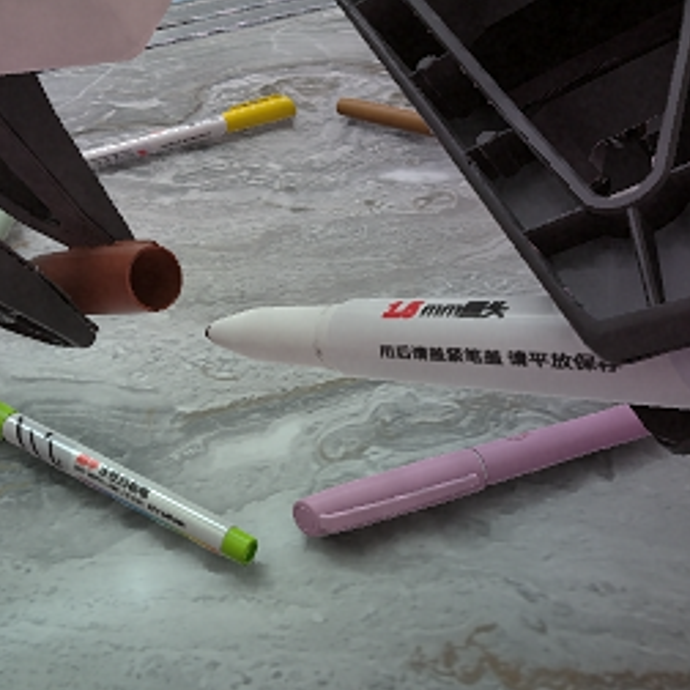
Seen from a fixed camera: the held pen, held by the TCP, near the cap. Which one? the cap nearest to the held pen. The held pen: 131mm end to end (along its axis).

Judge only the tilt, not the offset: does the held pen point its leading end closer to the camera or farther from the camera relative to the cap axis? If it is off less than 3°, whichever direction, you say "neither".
neither

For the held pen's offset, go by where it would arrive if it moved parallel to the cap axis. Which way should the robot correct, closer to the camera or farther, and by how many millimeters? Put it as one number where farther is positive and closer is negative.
-4.8 mm

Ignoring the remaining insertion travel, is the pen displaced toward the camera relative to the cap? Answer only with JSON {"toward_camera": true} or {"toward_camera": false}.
{"toward_camera": false}

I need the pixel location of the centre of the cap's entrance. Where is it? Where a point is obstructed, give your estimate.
(155,278)

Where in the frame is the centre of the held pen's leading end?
(207,332)

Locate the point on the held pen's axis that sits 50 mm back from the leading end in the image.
(474,342)

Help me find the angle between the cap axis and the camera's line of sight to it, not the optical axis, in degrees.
33°

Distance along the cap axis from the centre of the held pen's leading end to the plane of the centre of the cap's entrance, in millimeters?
7.4 mm

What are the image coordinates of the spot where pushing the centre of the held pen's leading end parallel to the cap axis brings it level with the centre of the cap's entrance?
(180,331)

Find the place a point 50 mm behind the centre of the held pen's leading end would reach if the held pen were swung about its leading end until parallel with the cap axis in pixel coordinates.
(471,341)
